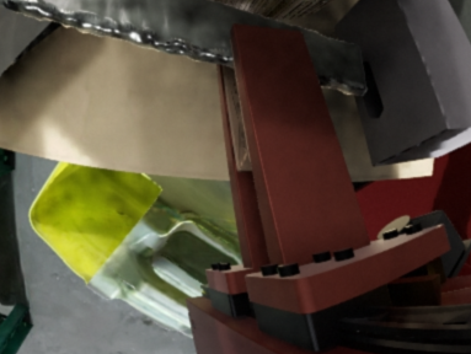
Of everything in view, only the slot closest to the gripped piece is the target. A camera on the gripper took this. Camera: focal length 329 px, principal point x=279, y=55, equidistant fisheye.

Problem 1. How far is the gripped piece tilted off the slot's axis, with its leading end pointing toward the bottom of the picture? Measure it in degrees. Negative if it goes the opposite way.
7.5
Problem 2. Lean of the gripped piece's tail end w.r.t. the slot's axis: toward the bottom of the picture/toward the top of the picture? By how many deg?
7.5 deg up
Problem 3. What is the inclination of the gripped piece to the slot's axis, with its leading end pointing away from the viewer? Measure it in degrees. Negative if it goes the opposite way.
-6.2
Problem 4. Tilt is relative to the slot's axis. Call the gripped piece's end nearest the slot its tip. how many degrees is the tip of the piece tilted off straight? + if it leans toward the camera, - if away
+6.2°
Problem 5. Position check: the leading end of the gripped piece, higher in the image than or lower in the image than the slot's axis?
higher
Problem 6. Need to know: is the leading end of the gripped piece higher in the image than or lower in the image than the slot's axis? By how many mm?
7.0 mm higher
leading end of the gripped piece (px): x=361, y=71
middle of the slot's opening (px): x=368, y=90
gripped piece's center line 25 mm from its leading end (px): x=303, y=54
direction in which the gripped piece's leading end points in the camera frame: [0.91, 0.25, 0.34]
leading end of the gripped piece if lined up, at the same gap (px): x=361, y=89
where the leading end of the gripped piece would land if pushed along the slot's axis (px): x=368, y=71
